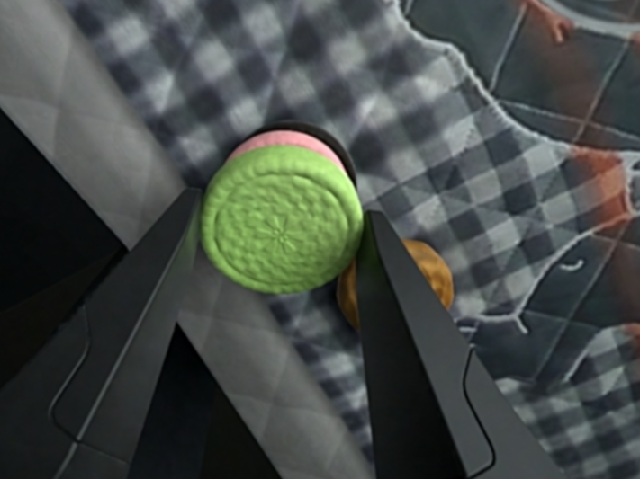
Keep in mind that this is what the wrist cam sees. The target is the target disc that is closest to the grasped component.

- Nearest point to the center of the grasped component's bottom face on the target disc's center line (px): (282,211)
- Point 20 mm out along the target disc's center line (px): (282,243)
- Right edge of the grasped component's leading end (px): (356,213)
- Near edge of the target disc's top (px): (283,139)
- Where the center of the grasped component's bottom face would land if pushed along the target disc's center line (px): (280,207)
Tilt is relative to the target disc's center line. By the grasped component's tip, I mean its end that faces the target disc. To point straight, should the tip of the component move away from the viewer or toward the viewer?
away
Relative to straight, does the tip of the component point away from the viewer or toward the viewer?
toward
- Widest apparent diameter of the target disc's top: 136 px
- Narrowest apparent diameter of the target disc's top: 124 px
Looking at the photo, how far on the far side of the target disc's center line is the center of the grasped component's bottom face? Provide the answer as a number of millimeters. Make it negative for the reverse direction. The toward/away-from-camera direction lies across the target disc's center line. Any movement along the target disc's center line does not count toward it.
0
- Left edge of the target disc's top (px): (214,205)
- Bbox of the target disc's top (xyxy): [215, 140, 350, 265]
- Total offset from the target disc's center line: 1 mm
